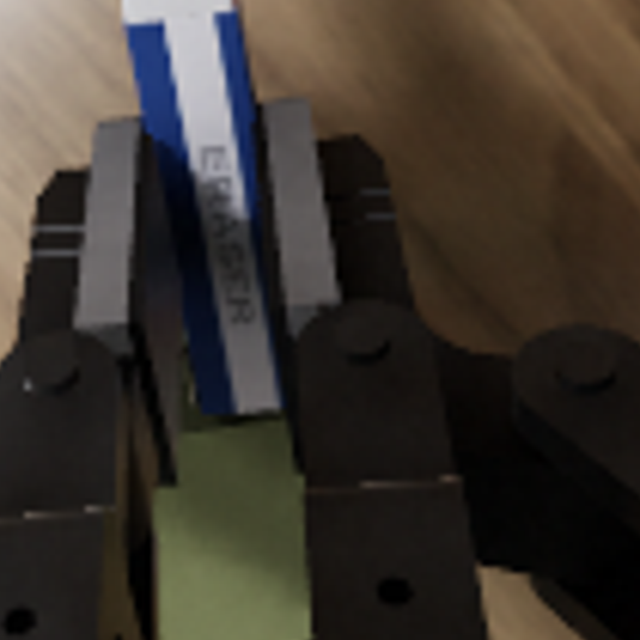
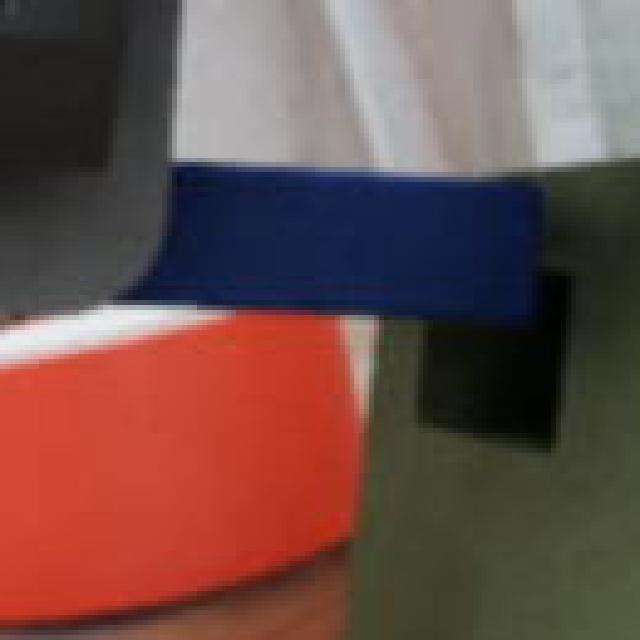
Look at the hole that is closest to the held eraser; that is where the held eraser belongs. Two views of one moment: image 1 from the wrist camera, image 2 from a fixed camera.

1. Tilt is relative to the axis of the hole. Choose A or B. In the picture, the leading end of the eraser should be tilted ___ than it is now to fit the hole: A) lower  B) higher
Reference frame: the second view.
A
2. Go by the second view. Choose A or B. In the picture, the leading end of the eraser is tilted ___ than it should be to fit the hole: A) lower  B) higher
B
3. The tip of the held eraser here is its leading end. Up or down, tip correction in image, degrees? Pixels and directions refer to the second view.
Down 5°
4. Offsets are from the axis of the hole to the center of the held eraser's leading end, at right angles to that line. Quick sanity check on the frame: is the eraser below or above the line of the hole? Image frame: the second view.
Above
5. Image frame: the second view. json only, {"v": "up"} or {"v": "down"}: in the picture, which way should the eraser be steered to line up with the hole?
{"v": "down"}
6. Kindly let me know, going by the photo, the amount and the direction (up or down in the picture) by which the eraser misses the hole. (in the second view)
Up, 5.3 mm
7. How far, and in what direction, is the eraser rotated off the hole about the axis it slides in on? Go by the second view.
5 degrees clockwise
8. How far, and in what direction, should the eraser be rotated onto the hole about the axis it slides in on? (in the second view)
5 degrees counterclockwise
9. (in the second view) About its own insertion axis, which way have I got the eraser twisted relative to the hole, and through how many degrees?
Clockwise, through 5 degrees.
